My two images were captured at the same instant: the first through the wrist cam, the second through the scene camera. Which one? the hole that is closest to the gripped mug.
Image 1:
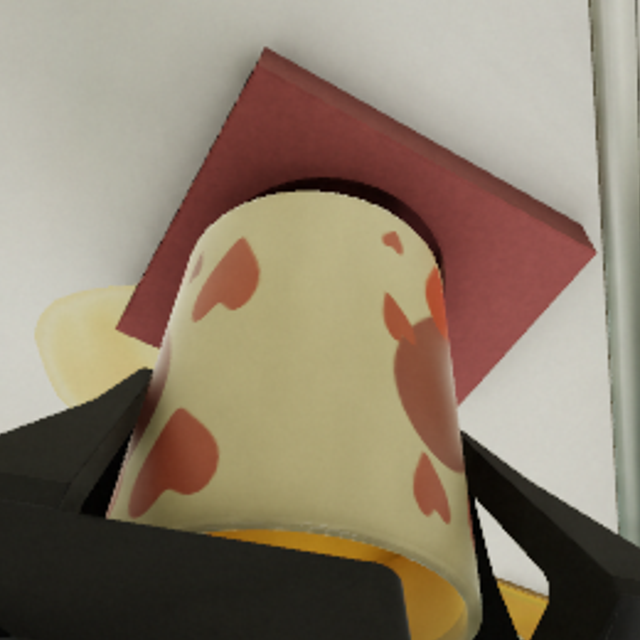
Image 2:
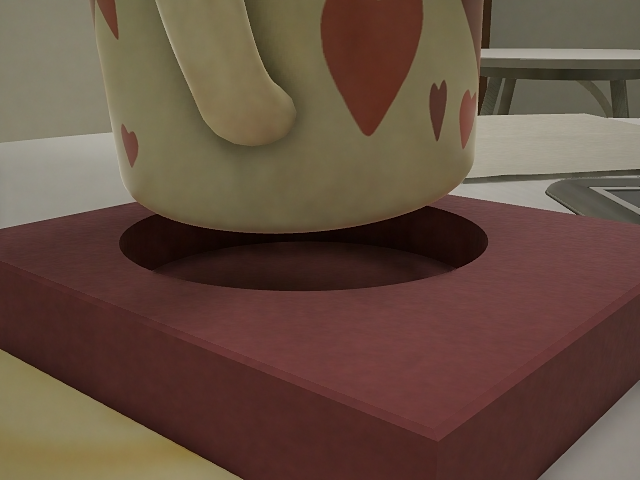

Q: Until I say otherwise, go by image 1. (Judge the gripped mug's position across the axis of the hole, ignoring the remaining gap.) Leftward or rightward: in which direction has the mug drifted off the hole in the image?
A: Leftward
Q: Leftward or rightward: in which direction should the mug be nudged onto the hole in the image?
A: Rightward
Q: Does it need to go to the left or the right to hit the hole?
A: right
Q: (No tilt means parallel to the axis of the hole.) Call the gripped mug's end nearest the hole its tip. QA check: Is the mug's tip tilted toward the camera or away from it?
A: The tip is tilted 10° toward the camera.
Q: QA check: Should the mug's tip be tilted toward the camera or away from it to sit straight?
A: The tip should be tilted 10° away from the camera.
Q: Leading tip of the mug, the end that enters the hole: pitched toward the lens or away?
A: Toward the lens
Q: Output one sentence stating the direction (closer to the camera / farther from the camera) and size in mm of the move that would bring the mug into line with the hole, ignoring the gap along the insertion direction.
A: Move it 8.2 mm farther from the camera.
